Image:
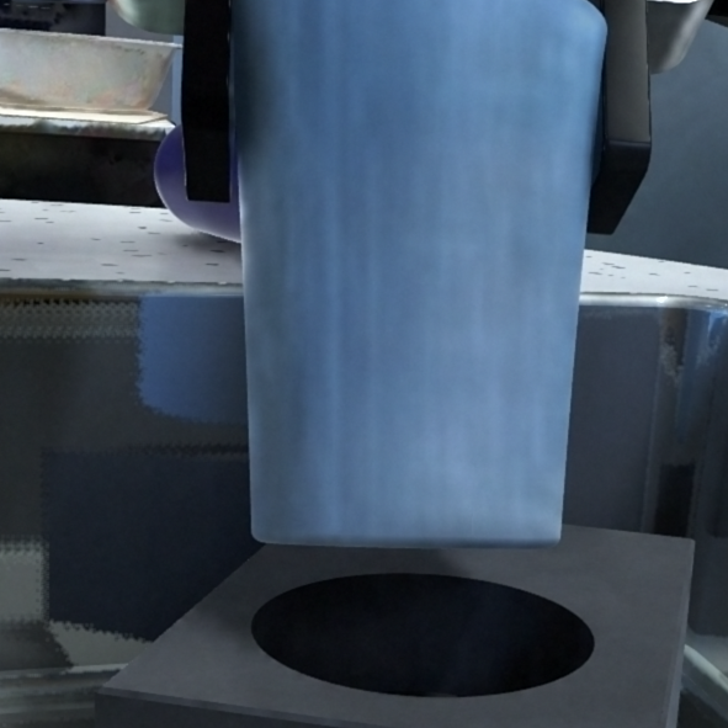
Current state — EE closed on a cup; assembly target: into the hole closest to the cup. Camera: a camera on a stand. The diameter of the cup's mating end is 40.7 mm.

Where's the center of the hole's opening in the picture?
(424, 628)
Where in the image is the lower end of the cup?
(406, 544)
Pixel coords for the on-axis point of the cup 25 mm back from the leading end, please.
(411, 347)
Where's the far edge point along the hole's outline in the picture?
(426, 573)
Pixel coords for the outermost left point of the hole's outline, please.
(252, 619)
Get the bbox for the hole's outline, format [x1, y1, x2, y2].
[251, 573, 594, 697]
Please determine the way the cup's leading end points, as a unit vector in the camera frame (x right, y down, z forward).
[-0.02, 1.00, -0.07]
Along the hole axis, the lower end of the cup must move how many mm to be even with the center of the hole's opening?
10.1 mm
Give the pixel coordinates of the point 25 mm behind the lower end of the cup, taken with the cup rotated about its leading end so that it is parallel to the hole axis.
(417, 349)
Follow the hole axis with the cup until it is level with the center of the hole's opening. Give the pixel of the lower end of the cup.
(402, 619)
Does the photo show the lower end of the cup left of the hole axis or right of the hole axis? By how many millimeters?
left, 2.8 mm
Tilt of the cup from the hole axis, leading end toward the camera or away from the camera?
toward
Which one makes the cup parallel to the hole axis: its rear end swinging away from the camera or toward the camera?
toward
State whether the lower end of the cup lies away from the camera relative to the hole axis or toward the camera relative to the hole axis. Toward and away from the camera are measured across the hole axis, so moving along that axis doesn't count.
away
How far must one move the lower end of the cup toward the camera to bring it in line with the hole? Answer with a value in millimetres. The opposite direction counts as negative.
2.7
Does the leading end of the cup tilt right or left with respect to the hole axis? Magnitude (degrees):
right, 2 degrees
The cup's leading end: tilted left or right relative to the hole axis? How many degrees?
right, 2 degrees
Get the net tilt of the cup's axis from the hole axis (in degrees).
17 degrees
